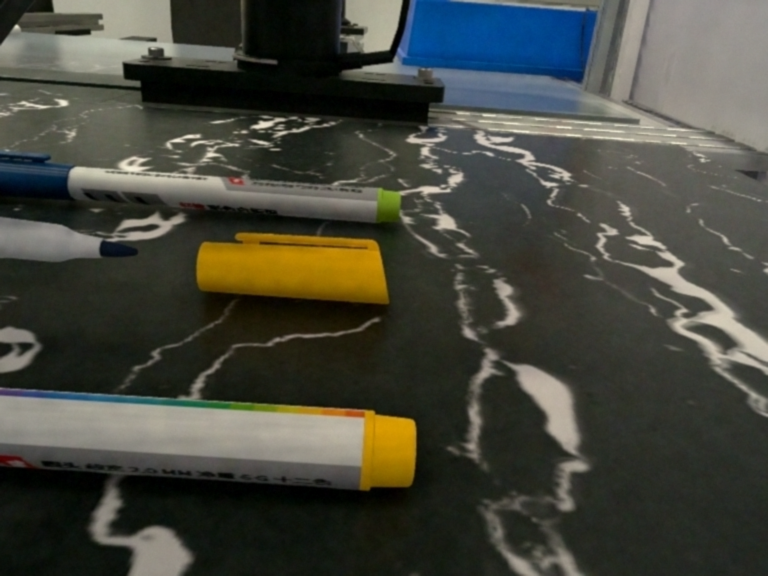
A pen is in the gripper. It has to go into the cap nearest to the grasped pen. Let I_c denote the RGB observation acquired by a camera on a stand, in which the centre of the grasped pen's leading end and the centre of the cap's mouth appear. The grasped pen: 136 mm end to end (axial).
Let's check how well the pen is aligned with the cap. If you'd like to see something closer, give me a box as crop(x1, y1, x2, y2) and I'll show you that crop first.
crop(0, 80, 290, 370)
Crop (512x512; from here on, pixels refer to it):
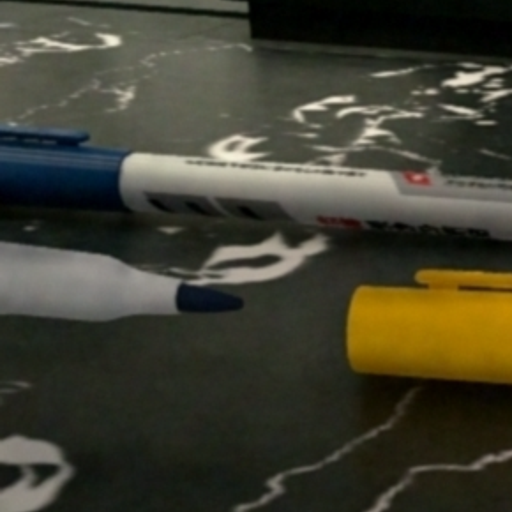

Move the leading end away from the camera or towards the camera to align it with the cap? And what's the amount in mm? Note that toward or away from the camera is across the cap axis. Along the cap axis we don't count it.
away, 6 mm

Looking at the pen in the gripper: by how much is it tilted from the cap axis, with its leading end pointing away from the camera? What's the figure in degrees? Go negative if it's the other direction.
1

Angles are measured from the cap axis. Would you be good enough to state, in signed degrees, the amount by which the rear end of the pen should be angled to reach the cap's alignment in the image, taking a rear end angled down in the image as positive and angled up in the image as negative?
+3°

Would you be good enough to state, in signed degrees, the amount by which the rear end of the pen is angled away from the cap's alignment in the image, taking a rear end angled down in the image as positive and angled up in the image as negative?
-3°

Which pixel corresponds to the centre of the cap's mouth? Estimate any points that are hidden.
(358, 329)

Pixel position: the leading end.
(244, 304)

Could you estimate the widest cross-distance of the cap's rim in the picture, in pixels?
74 px

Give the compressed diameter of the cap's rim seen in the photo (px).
19 px

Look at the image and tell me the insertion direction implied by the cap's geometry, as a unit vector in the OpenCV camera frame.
[1.00, 0.06, 0.03]

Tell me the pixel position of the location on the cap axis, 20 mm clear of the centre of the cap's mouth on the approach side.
(198, 319)

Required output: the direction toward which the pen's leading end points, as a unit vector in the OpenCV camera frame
[0.99, 0.11, 0.05]

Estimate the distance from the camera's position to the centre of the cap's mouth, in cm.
14.6 cm

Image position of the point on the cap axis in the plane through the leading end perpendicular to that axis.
(260, 323)

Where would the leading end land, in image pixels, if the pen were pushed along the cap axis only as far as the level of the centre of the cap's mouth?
(346, 310)
